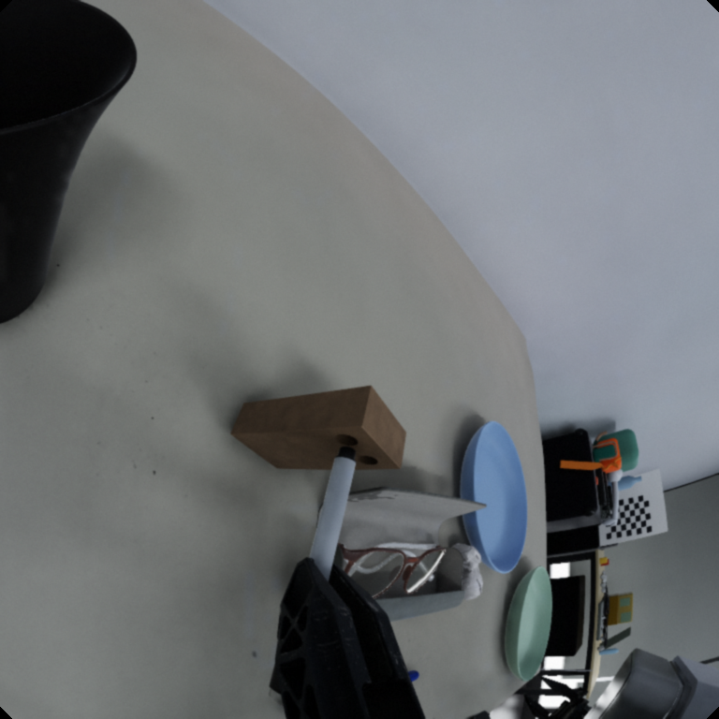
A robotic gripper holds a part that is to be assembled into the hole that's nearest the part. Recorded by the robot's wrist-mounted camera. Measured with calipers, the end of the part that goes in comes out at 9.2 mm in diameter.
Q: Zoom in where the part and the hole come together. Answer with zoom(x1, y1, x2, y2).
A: zoom(280, 390, 400, 510)
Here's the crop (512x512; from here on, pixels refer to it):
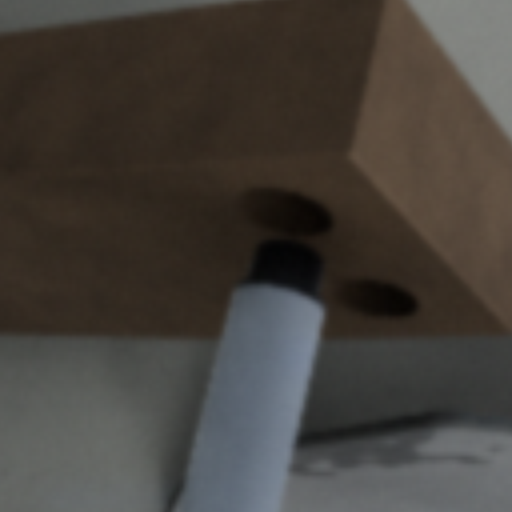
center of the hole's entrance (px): x=284, y=212
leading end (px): x=291, y=251
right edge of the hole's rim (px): x=333, y=224
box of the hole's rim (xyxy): [235, 187, 333, 235]
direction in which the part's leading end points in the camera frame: [0.20, -0.77, 0.61]
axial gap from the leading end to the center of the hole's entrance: 3.1 mm
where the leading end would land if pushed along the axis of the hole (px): x=297, y=225
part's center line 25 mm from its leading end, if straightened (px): x=234, y=482
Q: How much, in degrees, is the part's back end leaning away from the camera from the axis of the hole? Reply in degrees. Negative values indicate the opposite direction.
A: 1.2
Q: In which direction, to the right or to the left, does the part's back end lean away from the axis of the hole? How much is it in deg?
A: right, 0.1°
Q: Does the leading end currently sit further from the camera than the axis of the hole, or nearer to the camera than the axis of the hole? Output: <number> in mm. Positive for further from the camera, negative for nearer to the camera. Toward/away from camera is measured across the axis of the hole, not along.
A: 2.3
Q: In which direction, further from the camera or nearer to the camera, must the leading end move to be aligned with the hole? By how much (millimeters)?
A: nearer, 2.3 mm
